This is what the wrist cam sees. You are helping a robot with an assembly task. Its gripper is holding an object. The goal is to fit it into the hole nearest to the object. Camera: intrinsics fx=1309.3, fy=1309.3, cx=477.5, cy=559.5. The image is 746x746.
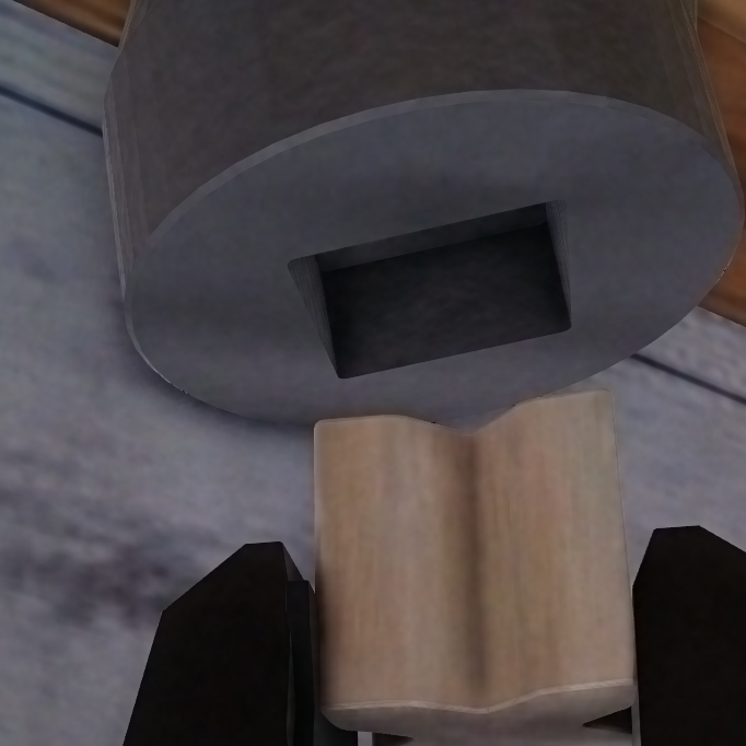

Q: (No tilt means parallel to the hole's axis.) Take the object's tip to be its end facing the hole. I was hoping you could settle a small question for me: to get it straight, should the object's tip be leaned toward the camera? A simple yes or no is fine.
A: Yes
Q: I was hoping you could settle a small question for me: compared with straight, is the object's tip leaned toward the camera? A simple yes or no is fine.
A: No
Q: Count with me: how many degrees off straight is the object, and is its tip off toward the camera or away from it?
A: 3.2 degrees, away from the camera.
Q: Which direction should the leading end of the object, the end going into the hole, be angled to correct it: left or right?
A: left
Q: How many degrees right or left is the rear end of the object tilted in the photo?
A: 7.8° left.
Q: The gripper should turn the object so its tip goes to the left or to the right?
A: So the tip goes to the left.
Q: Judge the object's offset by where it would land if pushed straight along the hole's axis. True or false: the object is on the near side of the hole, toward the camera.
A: True
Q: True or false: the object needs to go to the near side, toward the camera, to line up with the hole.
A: False
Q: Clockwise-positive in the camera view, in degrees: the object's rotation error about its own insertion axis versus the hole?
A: -2.6°
